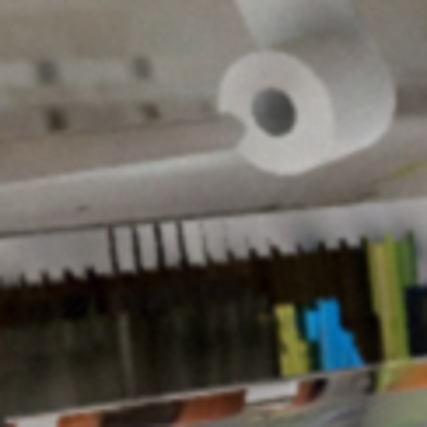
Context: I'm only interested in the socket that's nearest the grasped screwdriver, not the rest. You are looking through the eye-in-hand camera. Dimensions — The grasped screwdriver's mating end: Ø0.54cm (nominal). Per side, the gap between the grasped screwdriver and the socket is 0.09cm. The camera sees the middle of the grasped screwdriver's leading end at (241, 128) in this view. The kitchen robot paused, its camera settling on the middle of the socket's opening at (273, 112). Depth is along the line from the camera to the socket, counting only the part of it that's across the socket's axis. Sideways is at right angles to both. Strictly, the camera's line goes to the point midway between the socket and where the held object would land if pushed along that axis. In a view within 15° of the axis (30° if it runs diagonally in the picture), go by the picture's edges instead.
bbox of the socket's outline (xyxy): [252, 87, 296, 136]
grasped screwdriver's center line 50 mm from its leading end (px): (88, 148)
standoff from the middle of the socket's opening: 3.2 mm
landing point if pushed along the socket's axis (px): (254, 124)
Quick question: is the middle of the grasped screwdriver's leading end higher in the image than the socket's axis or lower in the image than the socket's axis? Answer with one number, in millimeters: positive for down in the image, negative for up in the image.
+0.7
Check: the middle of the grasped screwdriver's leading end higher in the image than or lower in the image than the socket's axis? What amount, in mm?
lower, 0.7 mm
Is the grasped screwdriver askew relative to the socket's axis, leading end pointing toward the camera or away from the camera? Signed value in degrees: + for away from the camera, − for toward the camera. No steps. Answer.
+15
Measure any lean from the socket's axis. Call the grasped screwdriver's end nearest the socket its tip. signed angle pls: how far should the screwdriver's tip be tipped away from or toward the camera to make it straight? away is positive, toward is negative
-15°
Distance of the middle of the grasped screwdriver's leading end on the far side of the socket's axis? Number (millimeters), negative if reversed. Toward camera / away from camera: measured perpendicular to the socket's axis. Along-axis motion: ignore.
+4.0
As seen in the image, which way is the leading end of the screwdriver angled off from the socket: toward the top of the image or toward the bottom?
bottom
